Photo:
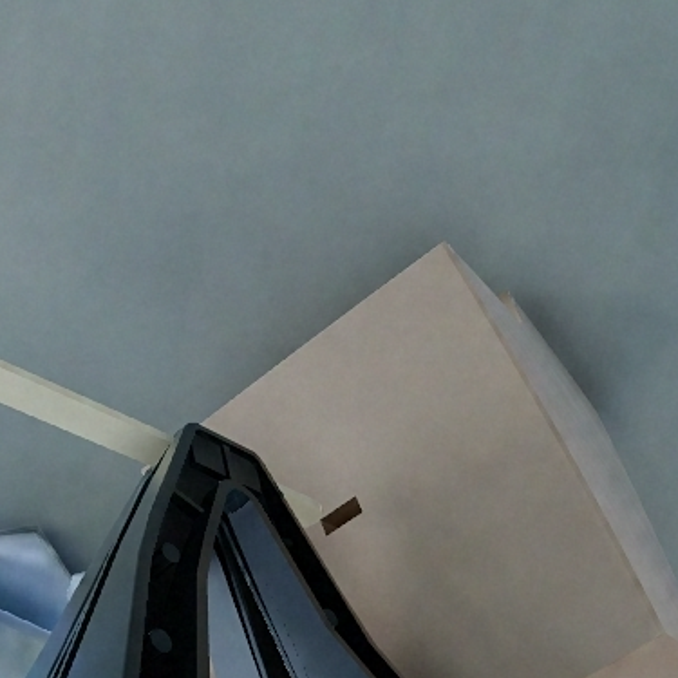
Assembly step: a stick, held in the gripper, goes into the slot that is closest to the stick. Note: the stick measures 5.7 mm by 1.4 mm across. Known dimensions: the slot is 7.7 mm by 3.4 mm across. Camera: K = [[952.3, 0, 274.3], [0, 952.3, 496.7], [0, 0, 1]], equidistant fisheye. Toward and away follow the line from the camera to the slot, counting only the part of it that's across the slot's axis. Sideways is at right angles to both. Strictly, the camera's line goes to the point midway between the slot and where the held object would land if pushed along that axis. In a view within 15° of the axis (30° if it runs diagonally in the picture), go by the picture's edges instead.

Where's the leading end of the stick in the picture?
(317, 518)
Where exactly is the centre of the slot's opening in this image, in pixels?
(341, 516)
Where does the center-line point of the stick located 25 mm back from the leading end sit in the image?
(193, 464)
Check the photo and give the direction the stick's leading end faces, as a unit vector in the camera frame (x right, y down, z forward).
[0.75, 0.33, 0.57]
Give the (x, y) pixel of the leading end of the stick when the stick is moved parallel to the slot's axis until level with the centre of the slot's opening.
(336, 527)
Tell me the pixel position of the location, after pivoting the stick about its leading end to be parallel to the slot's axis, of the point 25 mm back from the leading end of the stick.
(219, 473)
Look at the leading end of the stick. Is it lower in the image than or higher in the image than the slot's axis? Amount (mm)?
2 mm lower
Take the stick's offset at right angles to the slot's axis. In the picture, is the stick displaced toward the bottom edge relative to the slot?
Yes
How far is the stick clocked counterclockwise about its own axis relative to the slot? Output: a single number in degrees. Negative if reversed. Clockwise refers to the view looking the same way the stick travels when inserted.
-4
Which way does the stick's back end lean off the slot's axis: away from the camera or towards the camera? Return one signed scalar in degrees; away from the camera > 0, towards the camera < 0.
+15
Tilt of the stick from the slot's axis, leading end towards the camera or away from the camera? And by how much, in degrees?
15° towards
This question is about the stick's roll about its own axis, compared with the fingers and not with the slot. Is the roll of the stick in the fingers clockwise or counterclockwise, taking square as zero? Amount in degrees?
0°
